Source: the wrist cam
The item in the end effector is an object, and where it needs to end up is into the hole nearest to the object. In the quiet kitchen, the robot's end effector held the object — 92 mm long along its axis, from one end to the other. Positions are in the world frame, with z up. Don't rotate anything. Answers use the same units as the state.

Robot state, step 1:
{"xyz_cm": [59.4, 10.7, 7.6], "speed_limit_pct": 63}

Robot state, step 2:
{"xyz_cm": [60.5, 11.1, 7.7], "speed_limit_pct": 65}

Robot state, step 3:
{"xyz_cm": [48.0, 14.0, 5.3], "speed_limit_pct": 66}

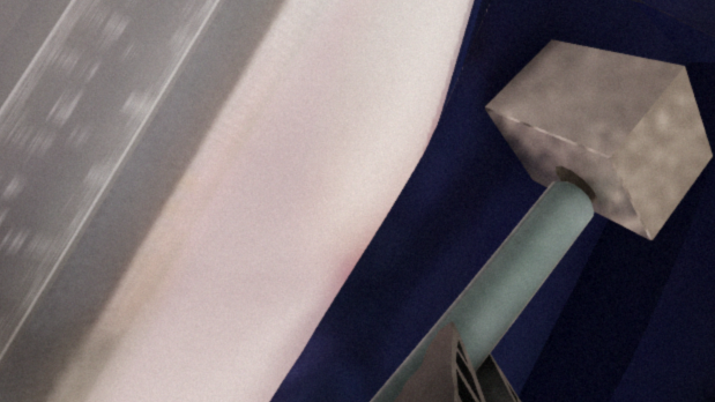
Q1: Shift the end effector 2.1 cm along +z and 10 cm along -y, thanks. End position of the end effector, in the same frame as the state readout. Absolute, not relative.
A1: [48.0, 4.0, 7.4]
